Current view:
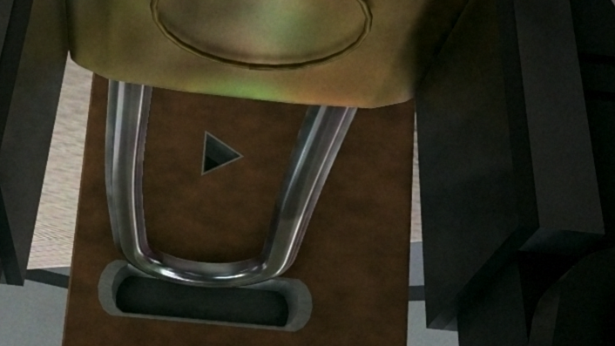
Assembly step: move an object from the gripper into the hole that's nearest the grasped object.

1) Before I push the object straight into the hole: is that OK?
Not yet. Swing the object's tail end 3 degrees to the left and 13 degrees toward the bottom of the picture, pivoting on its leading end. Shift the object 2 mm toward the bottom of the picture. Then push it straight in.
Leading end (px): (199, 280)
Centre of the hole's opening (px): (205, 295)
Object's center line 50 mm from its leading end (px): (229, 138)
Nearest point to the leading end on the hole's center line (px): (206, 290)
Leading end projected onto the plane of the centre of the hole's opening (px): (198, 285)
